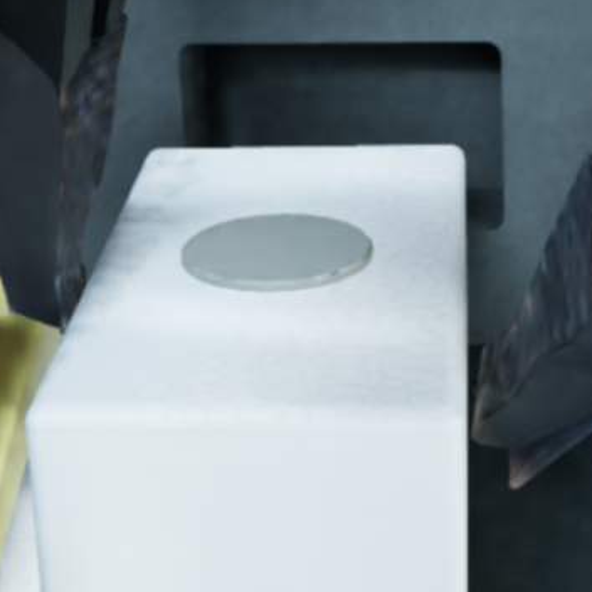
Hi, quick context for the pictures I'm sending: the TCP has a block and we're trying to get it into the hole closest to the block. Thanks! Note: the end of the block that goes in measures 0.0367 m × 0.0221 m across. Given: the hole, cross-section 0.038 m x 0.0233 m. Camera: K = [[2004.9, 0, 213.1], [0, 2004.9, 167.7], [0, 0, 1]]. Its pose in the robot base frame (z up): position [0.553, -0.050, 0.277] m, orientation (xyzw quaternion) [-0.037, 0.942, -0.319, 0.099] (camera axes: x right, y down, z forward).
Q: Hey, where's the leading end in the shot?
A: (308, 232)
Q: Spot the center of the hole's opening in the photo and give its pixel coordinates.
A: (340, 137)
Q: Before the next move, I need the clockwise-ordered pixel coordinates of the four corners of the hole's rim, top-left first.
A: (176, 43), (500, 41), (504, 230), (191, 226)
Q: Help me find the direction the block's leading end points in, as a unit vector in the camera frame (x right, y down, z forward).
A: [0.12, -0.33, 0.94]
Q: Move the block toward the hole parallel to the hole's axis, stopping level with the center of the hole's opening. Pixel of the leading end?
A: (316, 210)
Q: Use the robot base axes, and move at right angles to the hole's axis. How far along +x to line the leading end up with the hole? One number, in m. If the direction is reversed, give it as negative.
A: -0.003
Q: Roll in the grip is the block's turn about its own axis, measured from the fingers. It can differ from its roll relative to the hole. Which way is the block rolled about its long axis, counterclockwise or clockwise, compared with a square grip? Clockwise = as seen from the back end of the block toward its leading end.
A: counterclockwise
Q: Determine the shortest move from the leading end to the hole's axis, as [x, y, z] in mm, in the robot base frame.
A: [-3.3, -4.9, 8.0]
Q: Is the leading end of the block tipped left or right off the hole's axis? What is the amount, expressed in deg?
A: left, 4 deg
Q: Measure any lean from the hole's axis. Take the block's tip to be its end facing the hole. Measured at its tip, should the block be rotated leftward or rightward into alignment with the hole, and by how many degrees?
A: Rightward, 4°
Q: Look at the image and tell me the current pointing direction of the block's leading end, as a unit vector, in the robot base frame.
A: [0.08, -0.83, -0.55]
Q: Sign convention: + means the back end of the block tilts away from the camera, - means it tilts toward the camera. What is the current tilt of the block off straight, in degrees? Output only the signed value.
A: -4
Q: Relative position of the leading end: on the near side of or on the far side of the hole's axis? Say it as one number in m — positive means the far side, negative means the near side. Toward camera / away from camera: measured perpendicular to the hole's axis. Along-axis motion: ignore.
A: +0.010
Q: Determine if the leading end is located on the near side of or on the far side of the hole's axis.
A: far side
